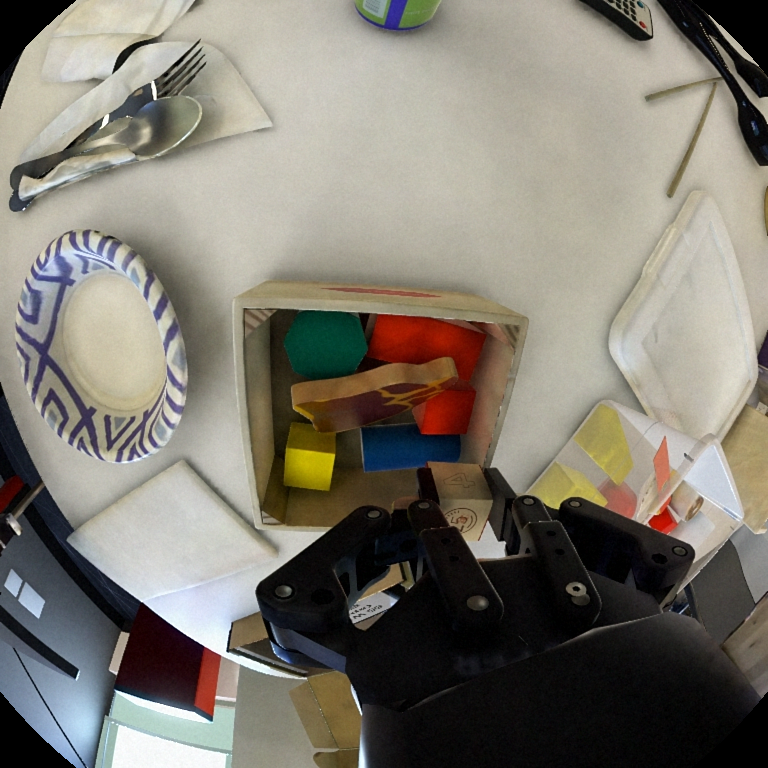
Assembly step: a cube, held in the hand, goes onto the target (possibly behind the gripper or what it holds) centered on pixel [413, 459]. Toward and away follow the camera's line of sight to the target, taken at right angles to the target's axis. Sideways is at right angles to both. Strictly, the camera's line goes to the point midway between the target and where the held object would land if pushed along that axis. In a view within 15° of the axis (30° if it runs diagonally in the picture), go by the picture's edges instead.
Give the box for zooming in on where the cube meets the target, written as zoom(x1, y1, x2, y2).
zoom(350, 380, 560, 590)
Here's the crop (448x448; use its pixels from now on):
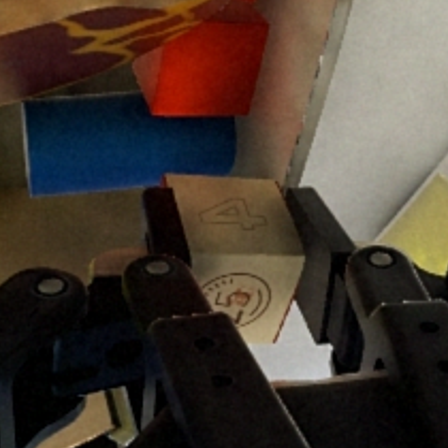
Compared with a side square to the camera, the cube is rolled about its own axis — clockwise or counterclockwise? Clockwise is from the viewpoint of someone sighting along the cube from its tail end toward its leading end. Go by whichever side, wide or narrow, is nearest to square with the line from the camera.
clockwise
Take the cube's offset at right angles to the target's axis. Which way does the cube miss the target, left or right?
right
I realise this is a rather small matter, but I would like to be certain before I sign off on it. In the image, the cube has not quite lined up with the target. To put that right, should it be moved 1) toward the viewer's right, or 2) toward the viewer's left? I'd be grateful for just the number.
2
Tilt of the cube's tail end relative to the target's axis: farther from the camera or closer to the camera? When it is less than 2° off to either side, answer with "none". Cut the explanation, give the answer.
closer
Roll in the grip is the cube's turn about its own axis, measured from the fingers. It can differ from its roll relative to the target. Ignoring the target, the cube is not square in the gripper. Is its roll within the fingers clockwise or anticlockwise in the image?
Clockwise
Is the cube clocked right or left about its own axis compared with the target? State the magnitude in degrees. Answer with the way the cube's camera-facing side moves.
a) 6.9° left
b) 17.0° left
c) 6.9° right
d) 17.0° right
c
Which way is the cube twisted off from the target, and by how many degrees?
Clockwise, 6.9°
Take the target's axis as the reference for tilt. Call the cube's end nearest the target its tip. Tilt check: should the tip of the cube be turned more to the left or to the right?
left
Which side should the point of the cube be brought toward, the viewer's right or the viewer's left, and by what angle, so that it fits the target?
The viewer's left, 5.9°
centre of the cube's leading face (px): [208, 221]
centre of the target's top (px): [135, 168]
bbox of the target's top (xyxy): [28, 142, 238, 192]
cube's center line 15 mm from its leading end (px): [218, 260]
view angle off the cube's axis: 39.6°
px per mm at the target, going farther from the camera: 2.7
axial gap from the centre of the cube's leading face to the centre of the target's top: 30.6 mm
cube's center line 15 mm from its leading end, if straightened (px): [225, 261]
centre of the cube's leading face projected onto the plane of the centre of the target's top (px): [178, 154]
